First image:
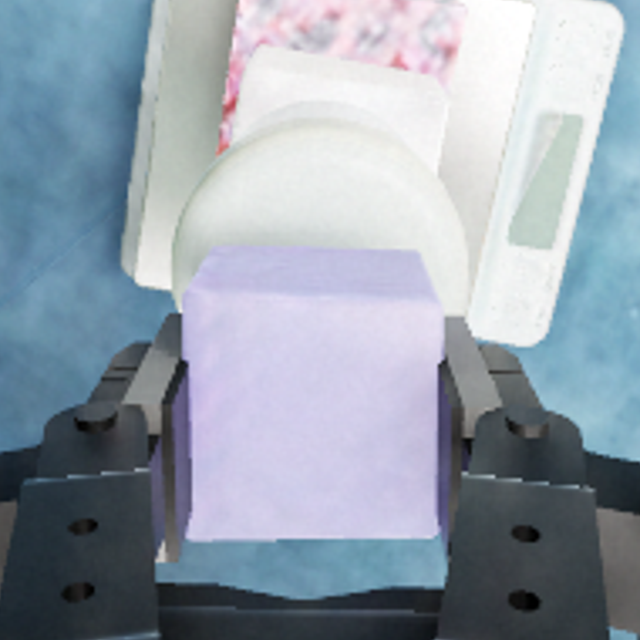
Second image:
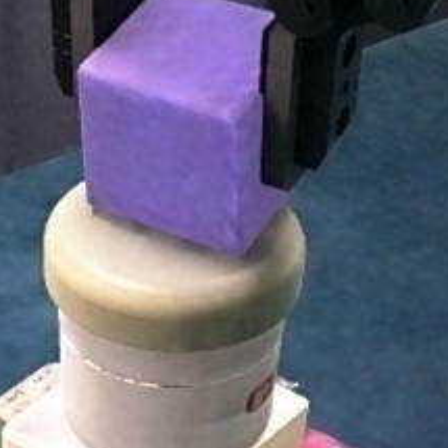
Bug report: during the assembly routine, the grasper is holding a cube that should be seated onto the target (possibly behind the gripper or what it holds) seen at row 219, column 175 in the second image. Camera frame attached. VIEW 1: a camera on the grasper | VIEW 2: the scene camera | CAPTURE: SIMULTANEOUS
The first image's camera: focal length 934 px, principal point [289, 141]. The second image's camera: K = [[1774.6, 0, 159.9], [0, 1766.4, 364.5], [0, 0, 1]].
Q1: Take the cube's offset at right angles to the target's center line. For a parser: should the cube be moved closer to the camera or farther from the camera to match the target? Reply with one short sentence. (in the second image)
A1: It should be moved closer to the camera.
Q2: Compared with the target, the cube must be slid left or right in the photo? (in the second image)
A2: Left
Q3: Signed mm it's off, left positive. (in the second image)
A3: -4.6 mm
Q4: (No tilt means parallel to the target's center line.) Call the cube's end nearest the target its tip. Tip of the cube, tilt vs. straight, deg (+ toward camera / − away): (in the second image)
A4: -7°
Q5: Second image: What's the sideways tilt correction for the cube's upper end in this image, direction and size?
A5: Right, 3°
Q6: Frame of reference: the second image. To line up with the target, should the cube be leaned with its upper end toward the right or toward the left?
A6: Its upper end should be leaned toward the right.
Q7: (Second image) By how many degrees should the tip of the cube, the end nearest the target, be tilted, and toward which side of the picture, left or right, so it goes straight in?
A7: 3° to the left
